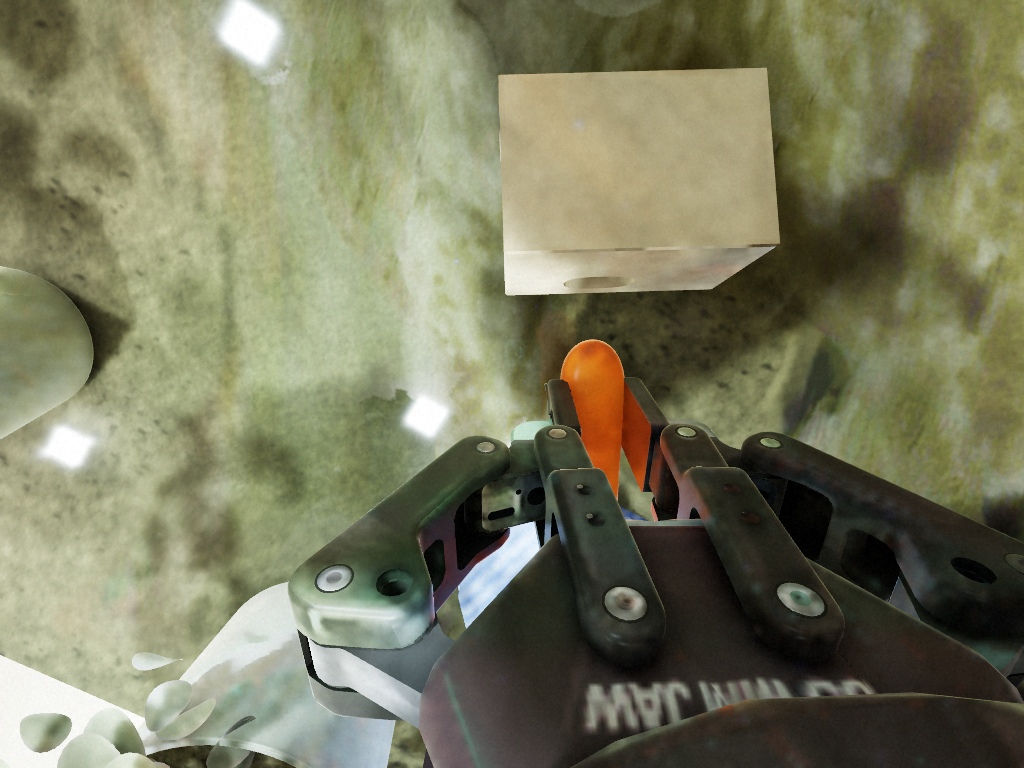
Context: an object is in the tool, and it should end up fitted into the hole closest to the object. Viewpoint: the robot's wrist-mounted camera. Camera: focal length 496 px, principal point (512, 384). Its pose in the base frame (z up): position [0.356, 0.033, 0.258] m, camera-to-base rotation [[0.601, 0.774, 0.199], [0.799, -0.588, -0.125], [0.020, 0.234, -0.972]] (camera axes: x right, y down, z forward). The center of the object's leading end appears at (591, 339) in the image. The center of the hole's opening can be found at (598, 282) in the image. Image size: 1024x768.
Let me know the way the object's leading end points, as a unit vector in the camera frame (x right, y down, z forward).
[-0.04, -1.00, -0.01]

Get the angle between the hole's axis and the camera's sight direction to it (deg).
75°

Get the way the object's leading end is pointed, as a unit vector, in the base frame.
[-0.80, 0.56, -0.22]

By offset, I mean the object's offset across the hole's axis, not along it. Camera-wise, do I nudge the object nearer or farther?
nearer

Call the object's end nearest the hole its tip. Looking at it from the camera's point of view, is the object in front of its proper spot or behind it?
behind

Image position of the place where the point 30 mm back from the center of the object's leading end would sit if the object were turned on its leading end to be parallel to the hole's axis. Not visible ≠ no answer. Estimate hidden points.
(595, 428)

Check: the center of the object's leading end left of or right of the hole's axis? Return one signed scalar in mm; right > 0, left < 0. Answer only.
-3.2

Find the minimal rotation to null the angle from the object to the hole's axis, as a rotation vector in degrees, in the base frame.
[-3, -4, 0]

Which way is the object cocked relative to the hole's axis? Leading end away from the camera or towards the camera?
towards

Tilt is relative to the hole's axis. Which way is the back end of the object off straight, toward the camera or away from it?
Away from the camera, by 5°.
